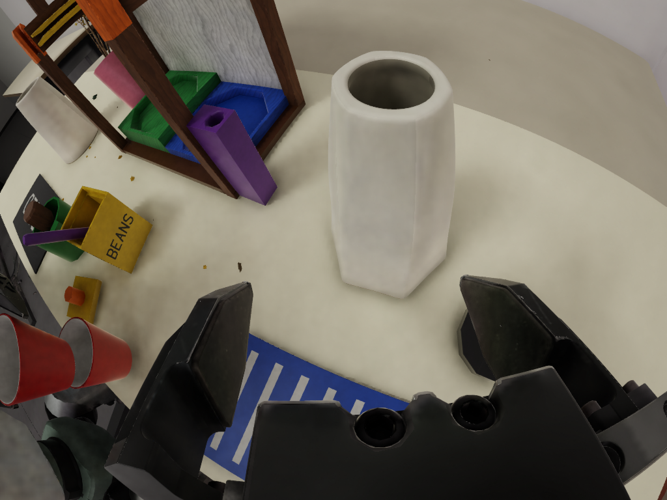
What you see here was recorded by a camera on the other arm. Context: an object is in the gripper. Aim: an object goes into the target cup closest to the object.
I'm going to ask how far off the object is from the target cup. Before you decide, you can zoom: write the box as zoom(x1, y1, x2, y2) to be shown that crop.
zoom(0, 310, 180, 490)
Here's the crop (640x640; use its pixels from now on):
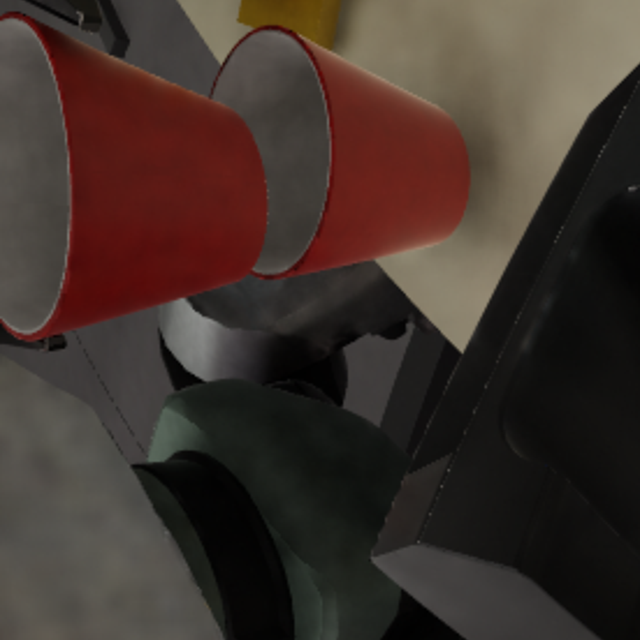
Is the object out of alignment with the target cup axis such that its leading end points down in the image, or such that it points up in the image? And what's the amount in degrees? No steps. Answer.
Up, 3°
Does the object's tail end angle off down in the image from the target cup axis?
Yes
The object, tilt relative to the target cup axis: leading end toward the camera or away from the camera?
Away
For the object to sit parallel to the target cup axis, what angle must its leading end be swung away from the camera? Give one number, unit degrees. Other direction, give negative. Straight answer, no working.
-4
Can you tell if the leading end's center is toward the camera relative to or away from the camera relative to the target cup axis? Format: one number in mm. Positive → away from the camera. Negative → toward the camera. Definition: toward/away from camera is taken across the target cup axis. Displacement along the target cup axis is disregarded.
-6.9
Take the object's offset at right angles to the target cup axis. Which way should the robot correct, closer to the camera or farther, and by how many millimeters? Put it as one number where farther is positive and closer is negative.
+6.9 mm
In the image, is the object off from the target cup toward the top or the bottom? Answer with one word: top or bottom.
bottom
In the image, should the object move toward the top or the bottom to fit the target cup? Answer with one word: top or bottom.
top
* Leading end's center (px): (218, 193)
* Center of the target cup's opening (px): (262, 151)
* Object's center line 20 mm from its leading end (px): (139, 187)
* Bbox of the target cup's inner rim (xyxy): [205, 32, 328, 271]
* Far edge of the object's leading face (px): (173, 184)
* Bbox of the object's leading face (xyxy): [173, 102, 269, 284]
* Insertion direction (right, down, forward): [0.14, 0.36, 0.92]
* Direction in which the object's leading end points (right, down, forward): [0.07, 0.31, 0.95]
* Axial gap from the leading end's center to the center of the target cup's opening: 15.7 mm
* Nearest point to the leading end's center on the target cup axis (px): (203, 140)
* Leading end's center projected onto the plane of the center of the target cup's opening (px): (277, 200)
